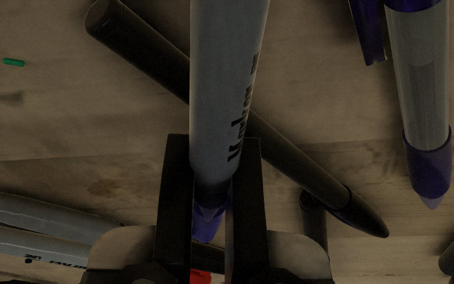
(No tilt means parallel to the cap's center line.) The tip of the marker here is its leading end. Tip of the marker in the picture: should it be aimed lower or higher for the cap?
higher
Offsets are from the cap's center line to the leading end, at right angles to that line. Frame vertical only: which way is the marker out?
Toward the bottom
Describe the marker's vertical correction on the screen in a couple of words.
Move it up
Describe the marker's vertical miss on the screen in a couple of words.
Too far down
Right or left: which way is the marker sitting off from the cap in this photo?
left
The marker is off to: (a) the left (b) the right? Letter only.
a
